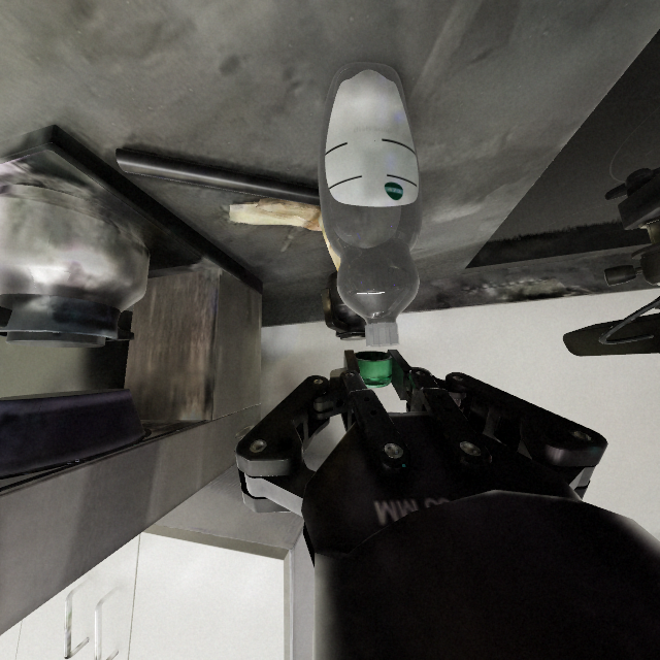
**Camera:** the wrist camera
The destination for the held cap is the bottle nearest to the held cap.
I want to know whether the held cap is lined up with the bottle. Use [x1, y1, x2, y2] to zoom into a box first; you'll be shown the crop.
[340, 310, 450, 420]
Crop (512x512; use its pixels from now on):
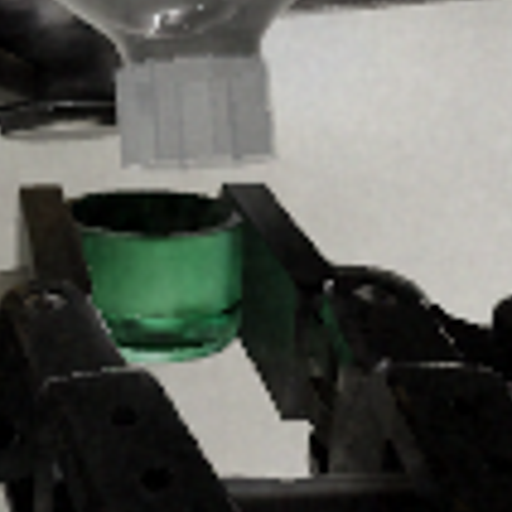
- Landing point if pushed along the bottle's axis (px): (143, 168)

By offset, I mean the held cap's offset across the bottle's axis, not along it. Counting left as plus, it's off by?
9 mm

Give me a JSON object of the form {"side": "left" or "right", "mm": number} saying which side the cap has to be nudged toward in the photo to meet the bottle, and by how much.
{"side": "right", "mm": 9}
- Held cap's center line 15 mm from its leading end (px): (147, 299)
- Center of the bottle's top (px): (199, 165)
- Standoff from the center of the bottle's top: 7 mm

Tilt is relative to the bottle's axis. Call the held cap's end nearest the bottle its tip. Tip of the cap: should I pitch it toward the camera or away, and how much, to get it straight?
Away, 17°

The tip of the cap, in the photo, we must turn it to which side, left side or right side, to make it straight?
left

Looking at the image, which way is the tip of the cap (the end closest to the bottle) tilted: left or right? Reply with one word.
right
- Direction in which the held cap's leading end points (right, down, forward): [-0.03, -0.99, -0.14]
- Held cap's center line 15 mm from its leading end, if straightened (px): (154, 305)
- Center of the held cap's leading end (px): (147, 210)
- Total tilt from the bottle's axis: 18 degrees
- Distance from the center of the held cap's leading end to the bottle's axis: 9 mm
